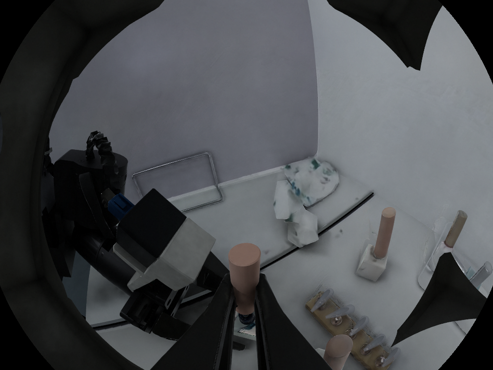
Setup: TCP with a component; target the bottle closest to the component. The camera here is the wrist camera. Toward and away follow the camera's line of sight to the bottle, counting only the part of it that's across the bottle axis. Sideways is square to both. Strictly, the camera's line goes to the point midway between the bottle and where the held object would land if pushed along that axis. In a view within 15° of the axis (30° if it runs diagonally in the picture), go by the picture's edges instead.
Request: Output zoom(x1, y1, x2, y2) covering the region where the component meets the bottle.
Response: zoom(180, 260, 280, 360)
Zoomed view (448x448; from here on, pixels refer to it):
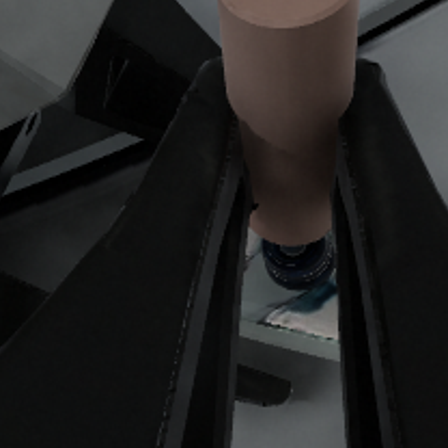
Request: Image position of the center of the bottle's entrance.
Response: (292, 240)
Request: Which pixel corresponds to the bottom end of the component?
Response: (292, 246)
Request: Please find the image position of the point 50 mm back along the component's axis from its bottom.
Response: (290, 131)
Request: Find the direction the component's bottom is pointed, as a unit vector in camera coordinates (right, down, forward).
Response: [0.00, 0.85, 0.53]
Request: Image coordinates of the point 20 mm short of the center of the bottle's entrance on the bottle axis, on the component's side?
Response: (278, 204)
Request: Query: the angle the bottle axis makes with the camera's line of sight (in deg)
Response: 19°
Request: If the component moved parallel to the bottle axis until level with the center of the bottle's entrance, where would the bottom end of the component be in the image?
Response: (294, 250)
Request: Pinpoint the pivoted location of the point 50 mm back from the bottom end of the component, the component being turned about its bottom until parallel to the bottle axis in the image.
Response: (245, 133)
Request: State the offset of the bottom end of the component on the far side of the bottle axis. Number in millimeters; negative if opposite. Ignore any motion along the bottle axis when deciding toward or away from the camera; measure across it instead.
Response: -2.0
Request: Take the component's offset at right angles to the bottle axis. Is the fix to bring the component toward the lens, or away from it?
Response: Away from the lens, 2.0 mm.
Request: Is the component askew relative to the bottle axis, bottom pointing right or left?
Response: left
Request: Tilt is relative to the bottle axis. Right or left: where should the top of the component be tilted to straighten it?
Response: left
